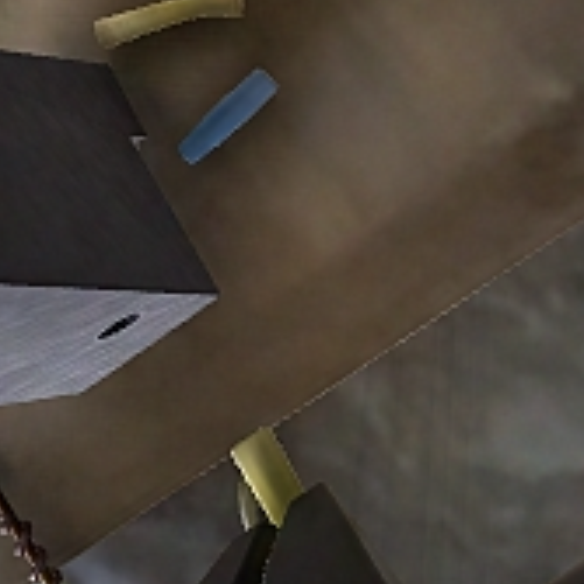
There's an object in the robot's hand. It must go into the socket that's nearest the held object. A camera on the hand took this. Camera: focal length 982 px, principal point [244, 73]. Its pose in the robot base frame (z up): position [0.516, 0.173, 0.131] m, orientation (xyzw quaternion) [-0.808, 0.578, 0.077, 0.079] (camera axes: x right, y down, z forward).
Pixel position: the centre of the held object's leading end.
[249, 437]
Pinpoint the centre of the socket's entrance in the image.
[120, 325]
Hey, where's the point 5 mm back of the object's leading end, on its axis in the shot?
[275, 484]
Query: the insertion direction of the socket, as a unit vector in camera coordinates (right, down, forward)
[-0.51, -0.78, 0.37]
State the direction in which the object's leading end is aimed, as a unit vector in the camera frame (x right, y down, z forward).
[-0.51, -0.77, 0.38]
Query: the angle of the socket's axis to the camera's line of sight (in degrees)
77
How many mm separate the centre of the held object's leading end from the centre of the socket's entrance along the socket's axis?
17.0 mm
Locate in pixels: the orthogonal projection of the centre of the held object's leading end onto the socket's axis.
[198, 472]
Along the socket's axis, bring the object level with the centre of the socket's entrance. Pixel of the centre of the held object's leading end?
[166, 290]
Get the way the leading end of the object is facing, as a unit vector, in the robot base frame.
[0.56, 0.80, -0.23]
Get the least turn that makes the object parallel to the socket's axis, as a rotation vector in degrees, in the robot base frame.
[1, -1, 0]
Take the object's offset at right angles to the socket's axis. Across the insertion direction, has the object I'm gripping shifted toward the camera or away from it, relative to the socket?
It has shifted toward the camera.
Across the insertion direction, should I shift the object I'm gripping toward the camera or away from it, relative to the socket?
I should shift it away from the camera.
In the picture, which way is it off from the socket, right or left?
right
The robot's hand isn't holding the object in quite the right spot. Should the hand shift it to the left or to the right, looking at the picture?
It should shift it to the left.
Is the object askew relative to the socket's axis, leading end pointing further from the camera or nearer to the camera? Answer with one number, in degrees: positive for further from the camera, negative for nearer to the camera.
1
